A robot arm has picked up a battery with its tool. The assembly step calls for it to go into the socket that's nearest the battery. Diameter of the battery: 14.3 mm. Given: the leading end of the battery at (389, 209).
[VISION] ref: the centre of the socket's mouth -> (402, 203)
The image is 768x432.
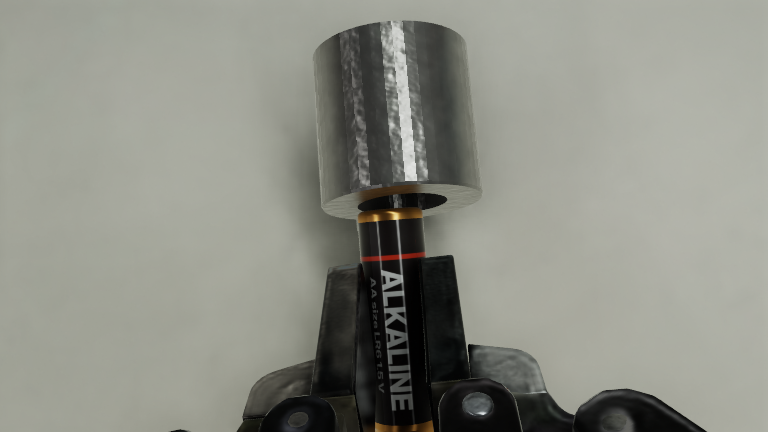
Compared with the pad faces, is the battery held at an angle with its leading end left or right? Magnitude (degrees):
3 deg right

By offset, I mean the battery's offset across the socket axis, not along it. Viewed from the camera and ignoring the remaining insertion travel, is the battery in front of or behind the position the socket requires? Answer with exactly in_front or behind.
in_front

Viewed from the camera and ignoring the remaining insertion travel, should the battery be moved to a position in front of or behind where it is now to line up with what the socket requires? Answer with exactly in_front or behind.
behind

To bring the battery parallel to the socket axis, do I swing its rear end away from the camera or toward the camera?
Toward

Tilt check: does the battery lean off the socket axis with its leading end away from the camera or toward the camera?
Toward

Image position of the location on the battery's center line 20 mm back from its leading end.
(397, 303)

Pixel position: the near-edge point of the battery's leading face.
(389, 208)

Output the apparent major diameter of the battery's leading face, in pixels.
66

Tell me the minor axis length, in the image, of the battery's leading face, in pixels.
3

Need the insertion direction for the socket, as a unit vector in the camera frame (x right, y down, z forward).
[-0.08, -0.98, 0.19]

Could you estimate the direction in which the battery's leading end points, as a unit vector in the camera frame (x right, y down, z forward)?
[-0.08, -1.00, 0.03]

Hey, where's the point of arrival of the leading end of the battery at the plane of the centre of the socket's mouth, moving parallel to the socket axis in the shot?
(389, 203)
